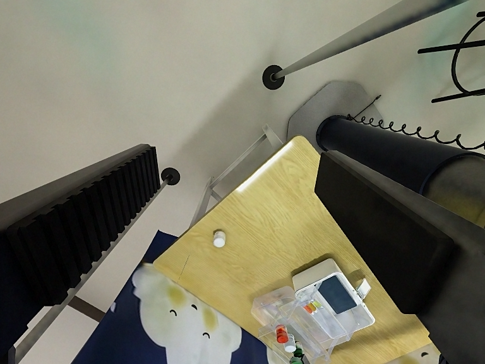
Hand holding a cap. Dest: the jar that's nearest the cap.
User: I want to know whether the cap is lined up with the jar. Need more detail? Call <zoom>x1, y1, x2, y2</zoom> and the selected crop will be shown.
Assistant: <zoom>240, 264, 340, 364</zoom>
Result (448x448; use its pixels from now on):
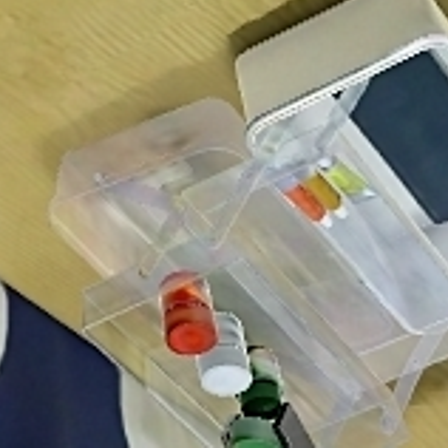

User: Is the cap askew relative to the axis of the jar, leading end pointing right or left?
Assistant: Right

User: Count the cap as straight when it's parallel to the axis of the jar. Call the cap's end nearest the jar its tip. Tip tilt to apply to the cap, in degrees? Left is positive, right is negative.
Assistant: +11.3°

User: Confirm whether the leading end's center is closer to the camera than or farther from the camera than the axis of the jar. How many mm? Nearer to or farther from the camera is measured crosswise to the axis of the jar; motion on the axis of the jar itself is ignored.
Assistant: Hard to tell from this view: probably between 11.0 mm closer and 2.0 mm farther. A closer look or another angle would help.

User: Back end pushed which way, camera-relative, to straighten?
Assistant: Toward the camera.

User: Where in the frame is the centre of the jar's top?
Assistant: [262, 409]

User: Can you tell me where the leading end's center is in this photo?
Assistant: [257, 429]

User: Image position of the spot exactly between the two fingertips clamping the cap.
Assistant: [256, 421]

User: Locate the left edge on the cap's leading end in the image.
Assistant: [230, 426]

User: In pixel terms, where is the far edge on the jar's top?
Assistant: [265, 421]

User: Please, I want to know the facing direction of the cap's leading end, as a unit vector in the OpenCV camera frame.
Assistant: [0.17, -0.49, 0.85]

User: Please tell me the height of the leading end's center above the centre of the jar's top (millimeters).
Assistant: 13.7 mm

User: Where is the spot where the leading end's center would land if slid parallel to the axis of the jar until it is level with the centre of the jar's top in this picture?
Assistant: [252, 405]

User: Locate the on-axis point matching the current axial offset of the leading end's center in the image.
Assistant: [267, 433]
